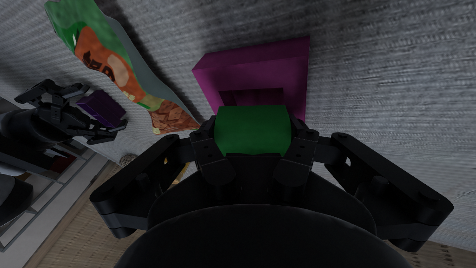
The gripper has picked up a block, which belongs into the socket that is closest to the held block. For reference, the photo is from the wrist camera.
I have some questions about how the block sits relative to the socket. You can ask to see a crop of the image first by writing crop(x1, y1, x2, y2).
crop(190, 70, 320, 200)
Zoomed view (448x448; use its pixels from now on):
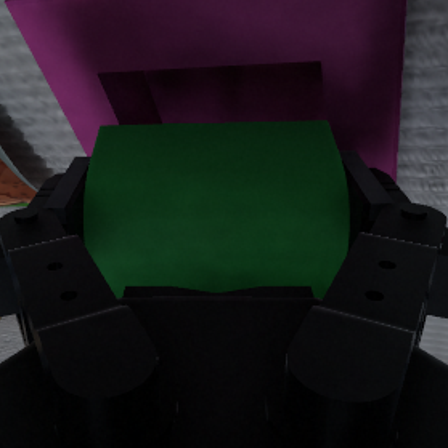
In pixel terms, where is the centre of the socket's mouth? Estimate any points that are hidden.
(222,152)
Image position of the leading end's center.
(212,210)
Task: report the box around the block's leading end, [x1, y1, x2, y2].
[99, 120, 328, 279]
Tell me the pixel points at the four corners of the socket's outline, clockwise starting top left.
(96,72), (321,60), (333,222), (158,211)
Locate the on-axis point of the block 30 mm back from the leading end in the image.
(213,280)
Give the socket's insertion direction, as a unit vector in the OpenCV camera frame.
[0.29, -0.78, 0.55]
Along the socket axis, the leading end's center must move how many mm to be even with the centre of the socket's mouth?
16.9 mm
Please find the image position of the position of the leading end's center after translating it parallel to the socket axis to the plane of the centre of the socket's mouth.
(224,171)
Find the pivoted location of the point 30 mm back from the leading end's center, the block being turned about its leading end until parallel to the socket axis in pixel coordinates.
(186,292)
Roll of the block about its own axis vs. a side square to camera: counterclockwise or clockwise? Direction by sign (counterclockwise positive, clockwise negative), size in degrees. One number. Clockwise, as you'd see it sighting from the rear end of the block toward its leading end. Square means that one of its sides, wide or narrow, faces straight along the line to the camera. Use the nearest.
-0.8
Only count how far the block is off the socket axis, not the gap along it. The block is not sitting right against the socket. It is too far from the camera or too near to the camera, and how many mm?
Too far from the camera, by 8.5 mm.
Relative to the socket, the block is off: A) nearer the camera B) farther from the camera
B
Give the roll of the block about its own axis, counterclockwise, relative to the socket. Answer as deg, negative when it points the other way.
-10.9
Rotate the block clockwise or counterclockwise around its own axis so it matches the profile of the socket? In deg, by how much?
counterclockwise, 10.9°
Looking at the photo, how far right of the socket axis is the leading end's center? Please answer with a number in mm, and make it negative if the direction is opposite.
2.7
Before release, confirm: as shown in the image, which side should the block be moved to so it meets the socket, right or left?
Left
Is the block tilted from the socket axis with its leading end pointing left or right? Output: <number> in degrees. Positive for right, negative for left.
-11.6
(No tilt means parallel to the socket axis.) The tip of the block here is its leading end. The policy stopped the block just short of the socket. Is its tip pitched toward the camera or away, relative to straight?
Its tip is pitched away from the camera.
